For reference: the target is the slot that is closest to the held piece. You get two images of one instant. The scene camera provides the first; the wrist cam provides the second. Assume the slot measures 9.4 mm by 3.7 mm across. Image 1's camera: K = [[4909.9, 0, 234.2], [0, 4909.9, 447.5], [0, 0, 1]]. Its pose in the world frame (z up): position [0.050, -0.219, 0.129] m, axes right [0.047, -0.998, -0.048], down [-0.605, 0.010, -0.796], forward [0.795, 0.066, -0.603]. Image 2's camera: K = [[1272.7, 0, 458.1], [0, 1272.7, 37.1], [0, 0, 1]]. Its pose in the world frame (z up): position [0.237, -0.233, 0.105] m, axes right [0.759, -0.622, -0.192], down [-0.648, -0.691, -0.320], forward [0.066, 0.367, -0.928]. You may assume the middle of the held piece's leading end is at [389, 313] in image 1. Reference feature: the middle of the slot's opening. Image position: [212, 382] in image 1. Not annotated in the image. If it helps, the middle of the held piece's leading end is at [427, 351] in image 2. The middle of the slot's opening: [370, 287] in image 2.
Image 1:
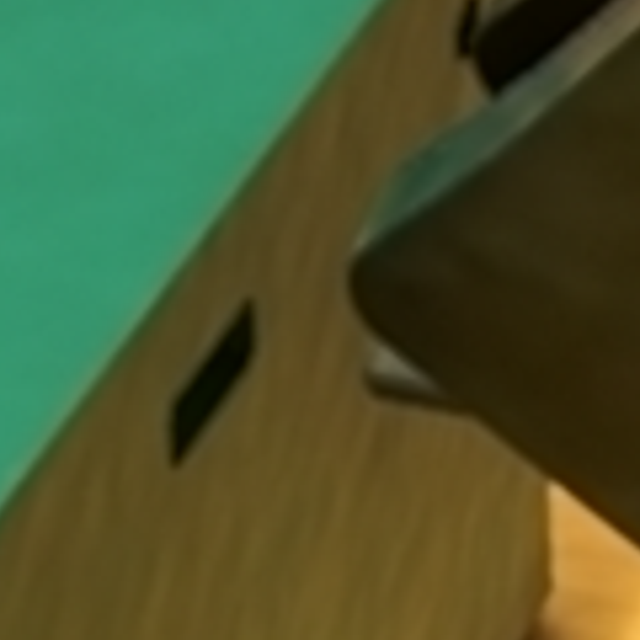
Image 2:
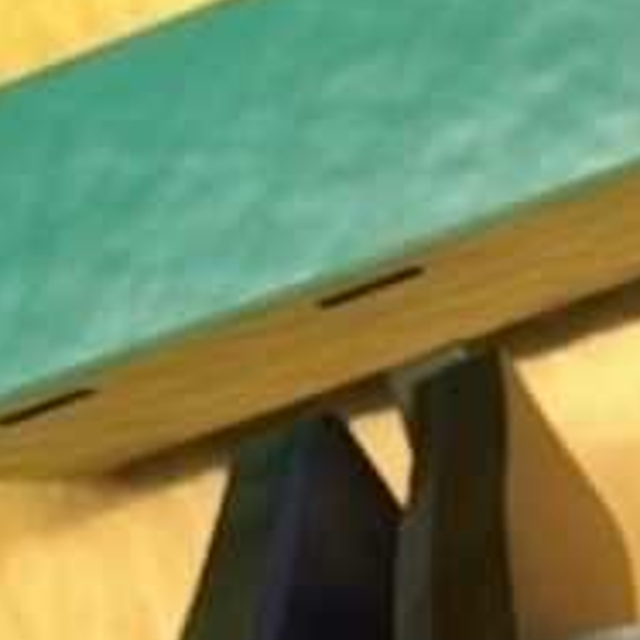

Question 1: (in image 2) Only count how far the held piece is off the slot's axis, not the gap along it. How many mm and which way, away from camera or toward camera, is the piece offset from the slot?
4 mm toward the camera.
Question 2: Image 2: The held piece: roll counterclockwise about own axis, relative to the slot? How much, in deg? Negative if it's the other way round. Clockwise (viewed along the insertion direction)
22
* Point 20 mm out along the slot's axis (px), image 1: [637, 478]
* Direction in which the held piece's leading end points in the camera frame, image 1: [-0.91, -0.20, 0.37]
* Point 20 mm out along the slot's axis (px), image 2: [441, 531]
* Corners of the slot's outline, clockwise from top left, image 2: [311, 304], [416, 265], [427, 272], [325, 309]
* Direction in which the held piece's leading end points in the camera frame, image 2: [-0.29, -0.87, 0.39]
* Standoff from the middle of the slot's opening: 7 mm
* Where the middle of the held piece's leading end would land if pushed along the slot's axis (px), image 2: [402, 267]
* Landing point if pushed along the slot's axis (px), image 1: [243, 281]
